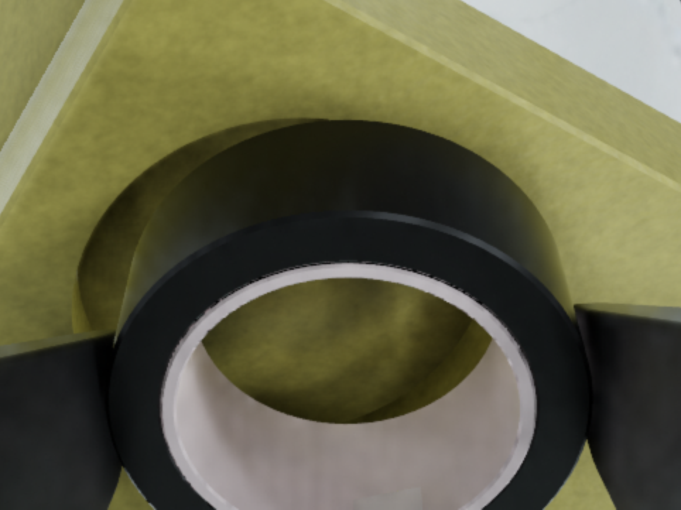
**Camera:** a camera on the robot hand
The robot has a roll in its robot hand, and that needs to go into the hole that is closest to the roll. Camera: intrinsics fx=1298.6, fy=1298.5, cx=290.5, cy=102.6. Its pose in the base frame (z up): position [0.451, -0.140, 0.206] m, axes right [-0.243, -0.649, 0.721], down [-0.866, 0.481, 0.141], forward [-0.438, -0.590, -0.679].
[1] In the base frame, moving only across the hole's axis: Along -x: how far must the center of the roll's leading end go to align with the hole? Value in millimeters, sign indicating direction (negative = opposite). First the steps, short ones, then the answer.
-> Move right ≈ -6.8 mm, along [-0.10, -0.72, 0.68]
Move farther from the camera ≈ 2.4 mm, along [-1.00, 0.07, -0.07]
x: -6.8 × -0.1 + 2.4 × -1.0 = -1.7 mm
So: +1.7
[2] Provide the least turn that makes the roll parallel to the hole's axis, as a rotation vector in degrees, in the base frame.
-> [7, 1, -1]
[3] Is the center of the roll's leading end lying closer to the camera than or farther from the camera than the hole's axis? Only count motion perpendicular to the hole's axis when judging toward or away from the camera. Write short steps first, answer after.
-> Leading end at (345,306), hole at (292,313)
Gap along the axis ≈ 3.8 mm
Pushed straight in, it lands at (342,288)
Its miss has a component of 15.6 px closer to the camera
Scale that way ≈ 6.52 px/mm
Offset = 15.6 / 6.52 = 2.4 mm
So: closer
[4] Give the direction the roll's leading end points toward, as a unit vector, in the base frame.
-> [0.02, -0.76, -0.64]
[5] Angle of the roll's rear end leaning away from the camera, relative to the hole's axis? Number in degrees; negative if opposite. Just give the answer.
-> +2
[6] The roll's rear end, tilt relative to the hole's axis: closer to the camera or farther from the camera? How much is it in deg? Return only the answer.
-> farther, 2°
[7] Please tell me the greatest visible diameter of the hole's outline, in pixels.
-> 436 px
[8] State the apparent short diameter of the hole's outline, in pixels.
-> 360 px
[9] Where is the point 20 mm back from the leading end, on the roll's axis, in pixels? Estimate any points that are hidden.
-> (347,417)
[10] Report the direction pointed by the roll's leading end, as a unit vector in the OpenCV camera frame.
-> [0.03, -0.48, 0.88]
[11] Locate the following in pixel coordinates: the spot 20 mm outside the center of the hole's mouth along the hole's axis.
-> (306,414)
